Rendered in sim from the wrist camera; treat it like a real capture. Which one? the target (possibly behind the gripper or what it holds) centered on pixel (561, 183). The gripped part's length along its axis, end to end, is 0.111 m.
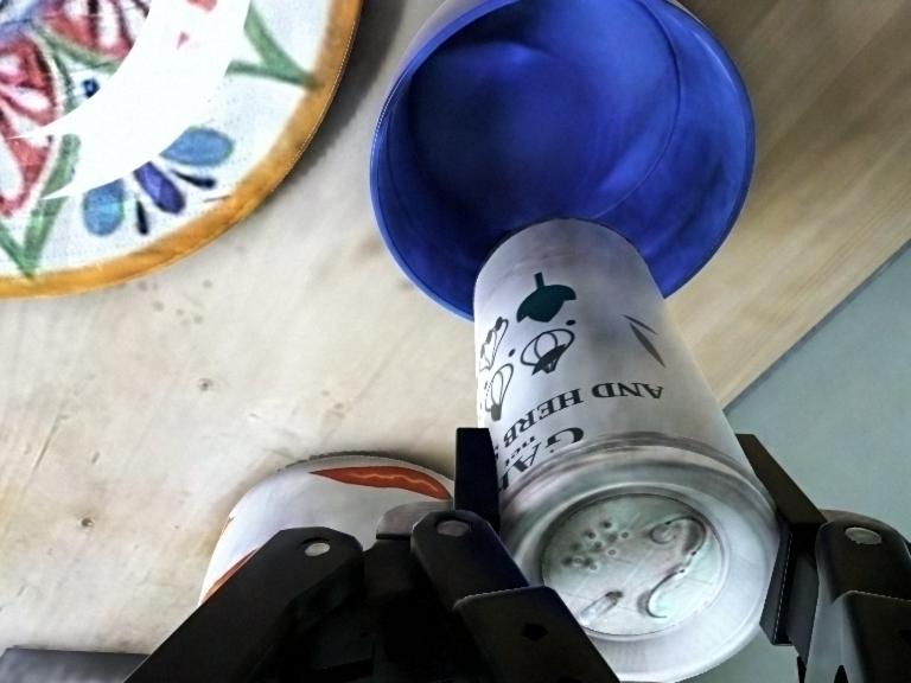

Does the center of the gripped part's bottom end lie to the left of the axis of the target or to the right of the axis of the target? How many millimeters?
7.1 mm left
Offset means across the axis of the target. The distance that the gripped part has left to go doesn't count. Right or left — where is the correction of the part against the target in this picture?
Right
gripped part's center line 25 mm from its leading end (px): (572, 343)
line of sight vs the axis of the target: 28°
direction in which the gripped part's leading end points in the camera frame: [0.01, -0.46, 0.89]
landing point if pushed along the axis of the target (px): (552, 254)
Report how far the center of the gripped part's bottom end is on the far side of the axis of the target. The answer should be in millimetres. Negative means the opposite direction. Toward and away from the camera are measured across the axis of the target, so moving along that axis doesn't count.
22.3
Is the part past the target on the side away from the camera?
Yes
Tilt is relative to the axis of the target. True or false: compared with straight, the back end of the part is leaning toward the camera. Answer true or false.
true
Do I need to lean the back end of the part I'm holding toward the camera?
No.
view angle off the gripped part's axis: 25°
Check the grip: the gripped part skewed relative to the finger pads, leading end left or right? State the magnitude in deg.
1° right
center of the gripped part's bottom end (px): (562, 301)
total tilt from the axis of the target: 11°
